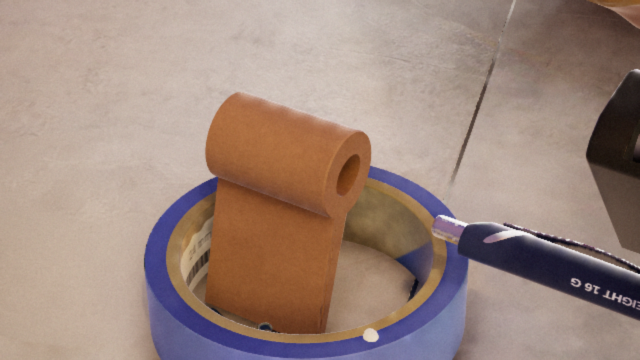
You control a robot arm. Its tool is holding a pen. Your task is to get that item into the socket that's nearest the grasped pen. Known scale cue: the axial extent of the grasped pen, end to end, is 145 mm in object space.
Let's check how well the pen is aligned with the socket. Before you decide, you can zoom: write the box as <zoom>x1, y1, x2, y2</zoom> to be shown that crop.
<zoom>240, 40, 560, 360</zoom>
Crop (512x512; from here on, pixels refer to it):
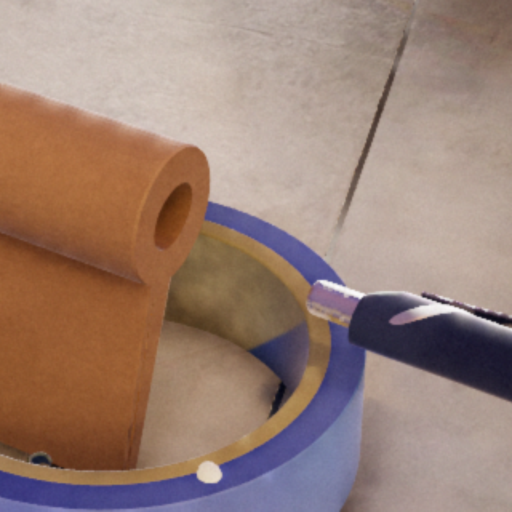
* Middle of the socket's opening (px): (173, 216)
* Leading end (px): (311, 294)
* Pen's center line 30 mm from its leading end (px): (470, 352)
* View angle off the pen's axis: 69 degrees
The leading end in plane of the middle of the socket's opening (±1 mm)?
No
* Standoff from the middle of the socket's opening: 28.9 mm
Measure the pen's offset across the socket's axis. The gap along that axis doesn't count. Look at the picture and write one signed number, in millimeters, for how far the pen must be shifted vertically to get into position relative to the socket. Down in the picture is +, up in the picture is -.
-4.9 mm
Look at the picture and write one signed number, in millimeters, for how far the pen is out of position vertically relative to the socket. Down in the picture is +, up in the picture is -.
+4.9 mm
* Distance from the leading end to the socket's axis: 5.1 mm
